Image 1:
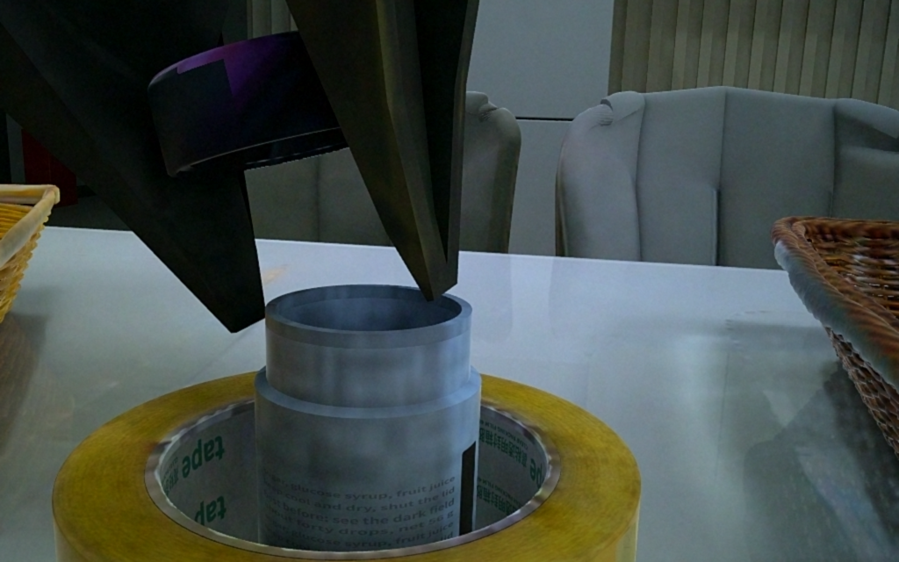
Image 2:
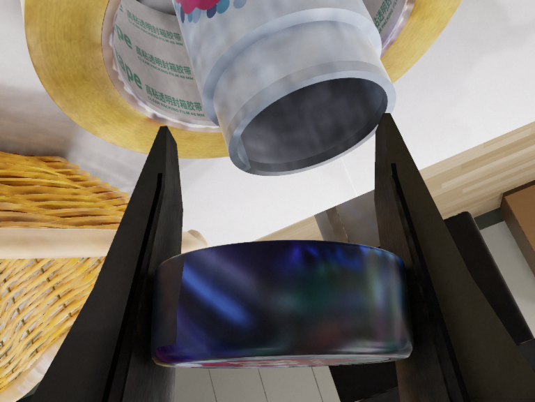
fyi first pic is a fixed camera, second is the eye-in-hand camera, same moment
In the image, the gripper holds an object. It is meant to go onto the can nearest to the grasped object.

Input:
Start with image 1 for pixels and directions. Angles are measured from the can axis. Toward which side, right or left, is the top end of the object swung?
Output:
left
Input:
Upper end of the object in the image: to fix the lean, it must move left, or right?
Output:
right
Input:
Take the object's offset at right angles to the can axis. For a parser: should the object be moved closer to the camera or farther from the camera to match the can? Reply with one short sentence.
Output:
It should be moved closer to the camera.
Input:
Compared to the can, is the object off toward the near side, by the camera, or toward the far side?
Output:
Toward the far side, 10 mm.
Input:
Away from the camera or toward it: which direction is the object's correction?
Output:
Toward the camera.
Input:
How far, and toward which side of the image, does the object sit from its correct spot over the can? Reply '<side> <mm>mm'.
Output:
left 14mm
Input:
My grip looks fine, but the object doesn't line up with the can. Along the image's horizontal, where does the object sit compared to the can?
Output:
To the left of it.
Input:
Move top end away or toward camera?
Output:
toward
